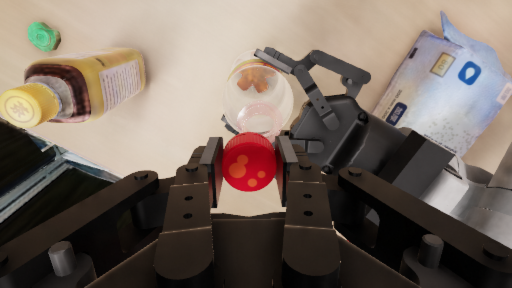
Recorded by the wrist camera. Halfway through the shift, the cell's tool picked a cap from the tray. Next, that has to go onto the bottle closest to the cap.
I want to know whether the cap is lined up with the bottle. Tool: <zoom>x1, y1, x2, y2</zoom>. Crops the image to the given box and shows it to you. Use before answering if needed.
<zoom>190, 110, 300, 220</zoom>
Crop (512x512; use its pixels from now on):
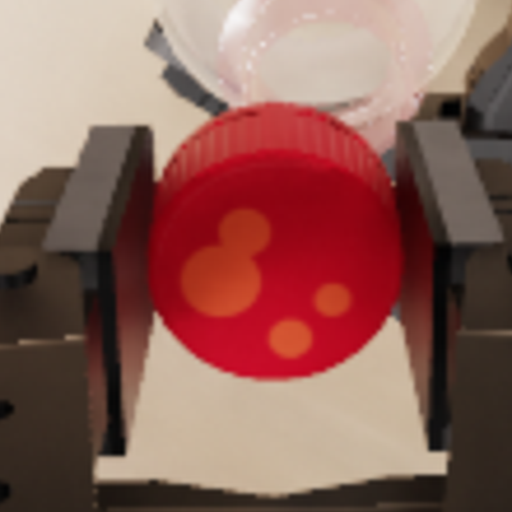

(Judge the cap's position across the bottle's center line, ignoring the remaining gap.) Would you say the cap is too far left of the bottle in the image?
Yes

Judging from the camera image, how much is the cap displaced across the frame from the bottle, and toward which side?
8.5 mm toward the left

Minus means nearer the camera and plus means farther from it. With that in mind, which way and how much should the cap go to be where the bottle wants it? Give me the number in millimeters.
-2.8 mm

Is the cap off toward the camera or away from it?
away

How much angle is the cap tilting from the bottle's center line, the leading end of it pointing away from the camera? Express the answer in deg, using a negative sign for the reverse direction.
1

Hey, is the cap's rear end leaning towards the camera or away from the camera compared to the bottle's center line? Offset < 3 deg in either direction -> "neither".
neither
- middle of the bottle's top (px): (328, 95)
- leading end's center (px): (274, 215)
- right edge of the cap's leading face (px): (395, 204)
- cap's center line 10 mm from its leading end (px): (276, 251)
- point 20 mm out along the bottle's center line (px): (336, 148)
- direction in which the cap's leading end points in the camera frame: [-0.04, -0.37, 0.93]
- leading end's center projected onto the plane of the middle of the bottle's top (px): (271, 119)
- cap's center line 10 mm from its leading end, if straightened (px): (276, 252)
